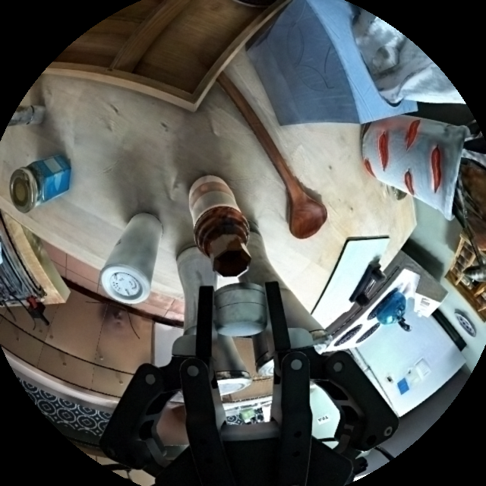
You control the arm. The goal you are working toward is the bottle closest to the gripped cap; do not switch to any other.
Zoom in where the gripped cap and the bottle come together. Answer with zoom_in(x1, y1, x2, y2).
zoom_in(160, 220, 290, 350)
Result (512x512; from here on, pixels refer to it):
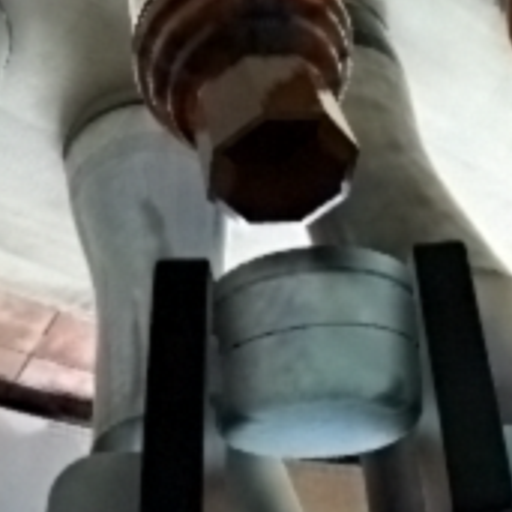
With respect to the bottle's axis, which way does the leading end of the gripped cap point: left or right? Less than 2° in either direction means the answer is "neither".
Right
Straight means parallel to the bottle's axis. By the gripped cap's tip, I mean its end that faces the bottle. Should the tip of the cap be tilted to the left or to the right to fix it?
The tip should be tilted to the left.
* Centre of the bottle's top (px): [283, 174]
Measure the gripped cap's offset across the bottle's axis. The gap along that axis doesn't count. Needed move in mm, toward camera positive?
8 mm
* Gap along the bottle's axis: 18 mm
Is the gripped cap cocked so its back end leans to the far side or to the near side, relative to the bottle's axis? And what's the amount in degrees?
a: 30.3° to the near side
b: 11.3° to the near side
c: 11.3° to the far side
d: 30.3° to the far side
c
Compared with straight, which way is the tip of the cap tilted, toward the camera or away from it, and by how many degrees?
Toward the camera, 11.3°
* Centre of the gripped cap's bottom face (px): [312, 297]
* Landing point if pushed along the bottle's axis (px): [285, 214]
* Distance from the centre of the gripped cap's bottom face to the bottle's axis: 8 mm
